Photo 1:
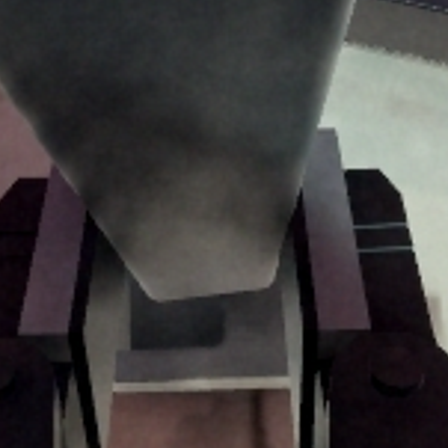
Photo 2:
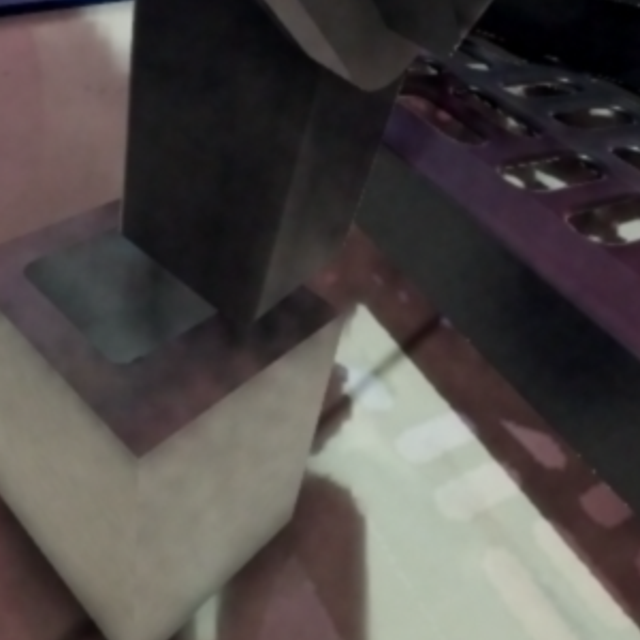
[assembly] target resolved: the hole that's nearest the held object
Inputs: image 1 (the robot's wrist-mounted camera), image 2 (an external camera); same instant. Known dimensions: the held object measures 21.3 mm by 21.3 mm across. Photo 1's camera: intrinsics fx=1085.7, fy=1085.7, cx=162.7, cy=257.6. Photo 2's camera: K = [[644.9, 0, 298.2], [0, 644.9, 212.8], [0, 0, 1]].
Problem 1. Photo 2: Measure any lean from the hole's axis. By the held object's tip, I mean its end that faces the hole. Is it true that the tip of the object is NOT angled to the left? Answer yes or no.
no
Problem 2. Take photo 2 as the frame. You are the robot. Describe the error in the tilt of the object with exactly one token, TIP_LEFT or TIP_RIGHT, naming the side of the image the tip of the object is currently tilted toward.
TIP_LEFT
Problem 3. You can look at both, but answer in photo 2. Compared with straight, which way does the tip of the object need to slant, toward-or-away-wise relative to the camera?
Toward the camera
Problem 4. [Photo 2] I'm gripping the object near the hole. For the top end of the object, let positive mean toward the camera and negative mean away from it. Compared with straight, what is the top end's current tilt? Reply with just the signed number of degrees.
4
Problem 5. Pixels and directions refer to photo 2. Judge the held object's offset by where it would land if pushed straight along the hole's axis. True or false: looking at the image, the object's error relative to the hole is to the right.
True
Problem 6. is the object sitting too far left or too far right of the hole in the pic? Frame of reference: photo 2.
too far right
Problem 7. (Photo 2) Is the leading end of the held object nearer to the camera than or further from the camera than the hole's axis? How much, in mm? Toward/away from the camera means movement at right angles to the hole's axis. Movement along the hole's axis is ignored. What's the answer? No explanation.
1.7 mm nearer
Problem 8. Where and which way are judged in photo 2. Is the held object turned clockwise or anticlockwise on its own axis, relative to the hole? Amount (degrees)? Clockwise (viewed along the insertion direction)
5 degrees anticlockwise
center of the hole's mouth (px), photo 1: (159, 285)
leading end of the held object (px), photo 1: (203, 232)
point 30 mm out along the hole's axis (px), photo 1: (126, 260)
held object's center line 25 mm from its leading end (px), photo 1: (199, 203)
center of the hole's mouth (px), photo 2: (140, 278)
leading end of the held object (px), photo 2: (235, 238)
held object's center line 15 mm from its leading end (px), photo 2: (256, 138)
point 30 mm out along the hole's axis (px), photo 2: (145, 64)
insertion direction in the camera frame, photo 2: [-0.15, 0.81, 0.56]
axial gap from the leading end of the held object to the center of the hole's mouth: 8.9 mm
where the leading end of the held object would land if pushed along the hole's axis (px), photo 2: (228, 291)
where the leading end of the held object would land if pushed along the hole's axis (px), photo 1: (210, 240)
